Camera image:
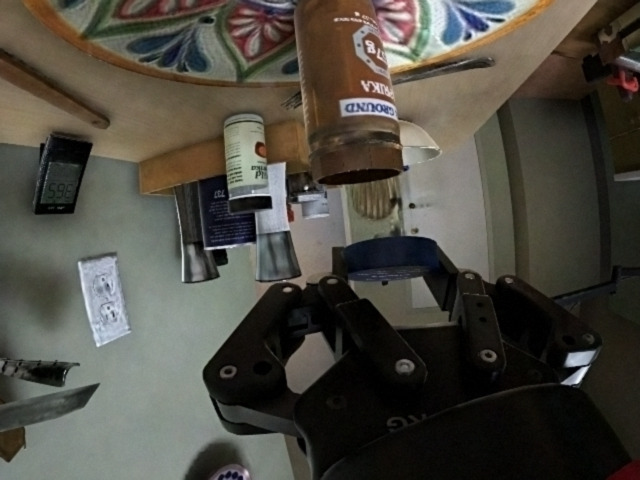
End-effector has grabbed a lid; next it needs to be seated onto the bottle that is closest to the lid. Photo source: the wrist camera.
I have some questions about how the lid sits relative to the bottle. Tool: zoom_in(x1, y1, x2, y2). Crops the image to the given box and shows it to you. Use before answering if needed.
zoom_in(280, 100, 480, 300)
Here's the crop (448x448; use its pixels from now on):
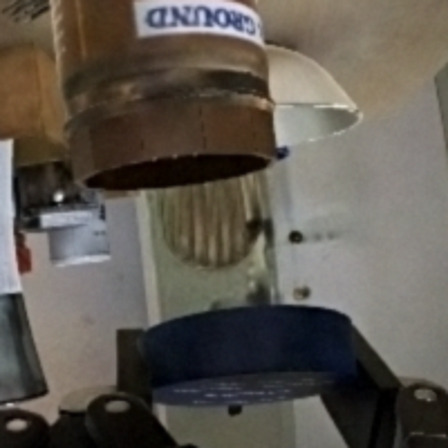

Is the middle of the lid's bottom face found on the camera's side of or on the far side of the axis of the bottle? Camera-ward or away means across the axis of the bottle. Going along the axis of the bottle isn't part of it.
Far side

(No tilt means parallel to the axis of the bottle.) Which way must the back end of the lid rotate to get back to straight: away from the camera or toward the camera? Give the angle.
Away from the camera, 19°

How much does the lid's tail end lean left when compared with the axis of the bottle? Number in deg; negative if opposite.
1
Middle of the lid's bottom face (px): [244, 334]
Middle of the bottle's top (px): [176, 175]
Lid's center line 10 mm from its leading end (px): [248, 376]
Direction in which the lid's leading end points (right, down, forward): [-0.03, -0.96, 0.27]
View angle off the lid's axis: 77 degrees
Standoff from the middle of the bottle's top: 37 mm
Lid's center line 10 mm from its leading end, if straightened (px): [248, 376]
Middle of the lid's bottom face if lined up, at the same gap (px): [195, 345]
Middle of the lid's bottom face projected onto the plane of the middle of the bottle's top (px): [227, 176]
